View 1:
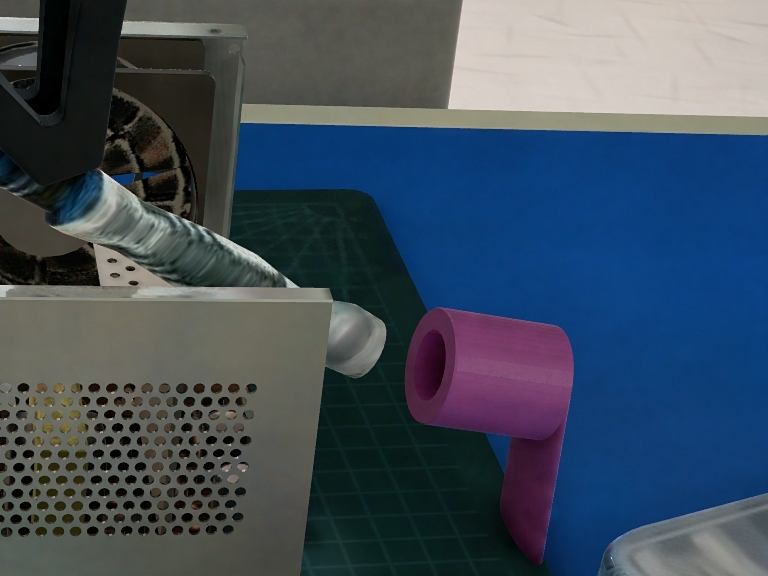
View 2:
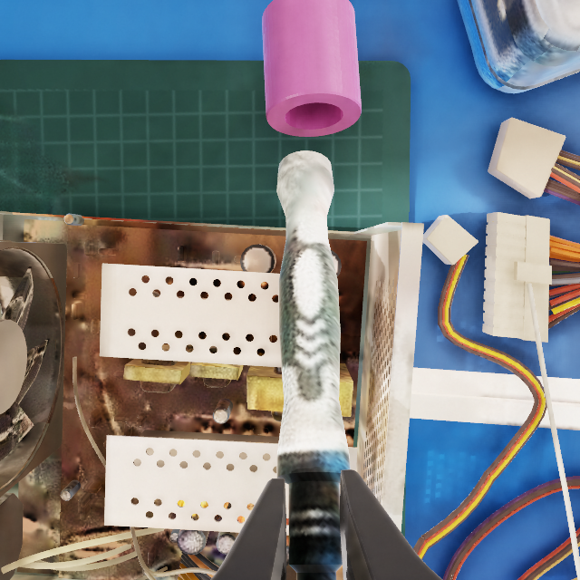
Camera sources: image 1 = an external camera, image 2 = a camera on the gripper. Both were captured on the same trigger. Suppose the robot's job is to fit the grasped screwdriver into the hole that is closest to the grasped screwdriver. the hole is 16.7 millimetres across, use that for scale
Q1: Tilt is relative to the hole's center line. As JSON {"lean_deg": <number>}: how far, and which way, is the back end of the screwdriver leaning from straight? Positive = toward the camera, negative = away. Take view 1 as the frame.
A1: {"lean_deg": 7}

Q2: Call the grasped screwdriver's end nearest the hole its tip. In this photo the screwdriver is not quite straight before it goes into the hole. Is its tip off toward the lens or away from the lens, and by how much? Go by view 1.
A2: Away from the lens, 7°

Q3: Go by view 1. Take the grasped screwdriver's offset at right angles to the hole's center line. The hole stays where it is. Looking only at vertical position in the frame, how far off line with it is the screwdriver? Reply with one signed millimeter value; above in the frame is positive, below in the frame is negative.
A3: +1.4 mm

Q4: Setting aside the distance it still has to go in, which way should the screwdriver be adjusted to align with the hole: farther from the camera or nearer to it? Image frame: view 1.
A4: Nearer

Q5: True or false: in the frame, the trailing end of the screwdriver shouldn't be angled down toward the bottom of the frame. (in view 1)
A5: False
